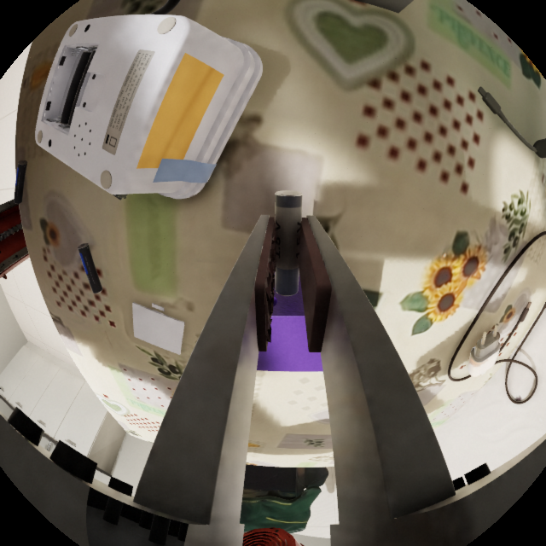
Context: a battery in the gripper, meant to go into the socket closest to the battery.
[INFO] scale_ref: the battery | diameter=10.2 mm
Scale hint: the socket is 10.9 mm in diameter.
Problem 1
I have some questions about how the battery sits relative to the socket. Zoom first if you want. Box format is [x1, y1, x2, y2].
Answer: [210, 220, 340, 350]
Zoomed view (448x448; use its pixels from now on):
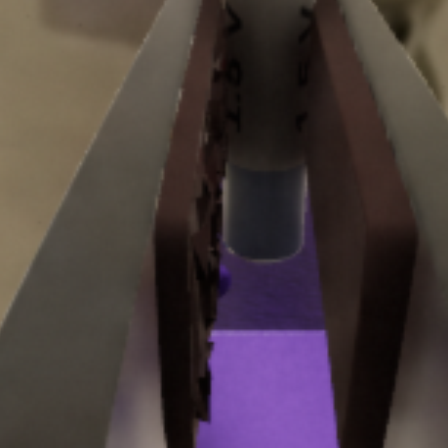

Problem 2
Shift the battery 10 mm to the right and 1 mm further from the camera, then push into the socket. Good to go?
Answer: No. That move goes the wrong way. Tilt the battery's rear end 5° to the left, pivoting on its leading end. Shift the battery 10 mm to the left and 1 mm further from the camera. Then slide it straight in.
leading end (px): [263, 250]
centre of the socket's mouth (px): [191, 282]
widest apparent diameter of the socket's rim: 81 px
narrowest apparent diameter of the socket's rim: 47 px
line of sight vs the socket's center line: 55°

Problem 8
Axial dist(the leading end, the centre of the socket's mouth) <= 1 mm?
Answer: no
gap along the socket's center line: 4 mm
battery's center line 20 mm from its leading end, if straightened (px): [252, 108]
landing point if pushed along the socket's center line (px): [265, 278]
